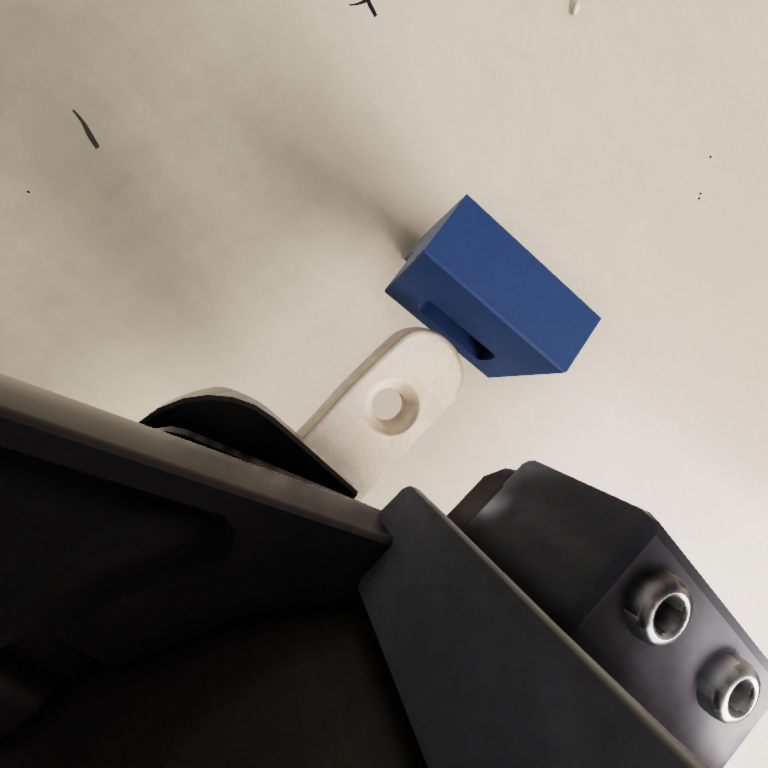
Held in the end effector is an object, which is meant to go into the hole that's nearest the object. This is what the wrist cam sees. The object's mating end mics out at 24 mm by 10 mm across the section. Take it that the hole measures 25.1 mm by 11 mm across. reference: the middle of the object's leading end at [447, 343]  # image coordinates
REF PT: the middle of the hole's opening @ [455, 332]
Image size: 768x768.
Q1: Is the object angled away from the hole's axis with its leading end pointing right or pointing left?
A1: right
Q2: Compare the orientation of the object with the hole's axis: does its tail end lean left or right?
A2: left
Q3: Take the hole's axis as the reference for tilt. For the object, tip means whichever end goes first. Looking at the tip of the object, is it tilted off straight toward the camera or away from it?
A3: Toward
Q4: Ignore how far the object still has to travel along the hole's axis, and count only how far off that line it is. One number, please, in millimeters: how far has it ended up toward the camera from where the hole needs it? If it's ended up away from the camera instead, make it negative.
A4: +2 mm
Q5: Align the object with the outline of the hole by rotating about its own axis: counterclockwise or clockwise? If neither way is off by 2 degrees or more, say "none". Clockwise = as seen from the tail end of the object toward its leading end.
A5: counterclockwise
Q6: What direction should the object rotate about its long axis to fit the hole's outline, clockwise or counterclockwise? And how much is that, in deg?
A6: counterclockwise, 8 degrees
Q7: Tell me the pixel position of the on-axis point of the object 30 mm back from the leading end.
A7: [369, 422]
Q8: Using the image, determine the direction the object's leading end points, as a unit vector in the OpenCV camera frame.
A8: [0.70, -0.70, 0.11]
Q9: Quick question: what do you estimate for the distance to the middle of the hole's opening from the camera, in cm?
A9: 11.6 cm
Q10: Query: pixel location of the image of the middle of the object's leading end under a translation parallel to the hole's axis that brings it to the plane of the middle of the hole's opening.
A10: [457, 329]
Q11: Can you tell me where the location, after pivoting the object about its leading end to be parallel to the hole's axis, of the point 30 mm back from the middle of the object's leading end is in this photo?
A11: [382, 433]
